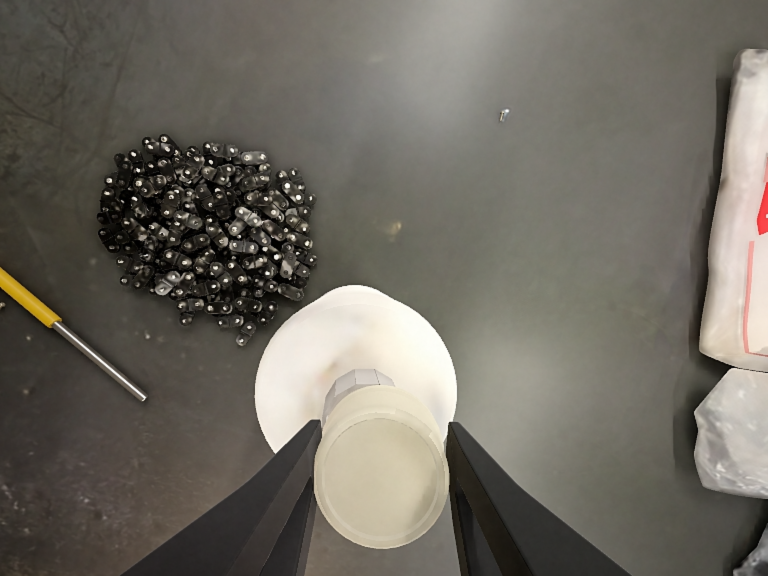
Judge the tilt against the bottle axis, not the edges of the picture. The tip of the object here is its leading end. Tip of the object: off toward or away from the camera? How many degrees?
Away, 8.3°

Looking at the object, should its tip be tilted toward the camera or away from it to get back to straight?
toward

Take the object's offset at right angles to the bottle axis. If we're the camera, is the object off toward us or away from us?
away from us

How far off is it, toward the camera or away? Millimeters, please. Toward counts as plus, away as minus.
-3 mm

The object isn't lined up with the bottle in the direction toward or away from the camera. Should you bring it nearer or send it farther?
Nearer

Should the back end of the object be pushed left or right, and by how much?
Right, 5.7°

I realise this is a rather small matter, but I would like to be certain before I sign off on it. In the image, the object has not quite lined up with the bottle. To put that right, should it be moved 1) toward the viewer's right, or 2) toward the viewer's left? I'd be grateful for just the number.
2

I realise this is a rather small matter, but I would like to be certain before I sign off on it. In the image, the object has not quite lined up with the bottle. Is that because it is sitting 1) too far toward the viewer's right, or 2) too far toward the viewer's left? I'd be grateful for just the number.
1

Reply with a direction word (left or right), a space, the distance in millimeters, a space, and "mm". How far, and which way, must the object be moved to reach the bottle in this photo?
left 4 mm
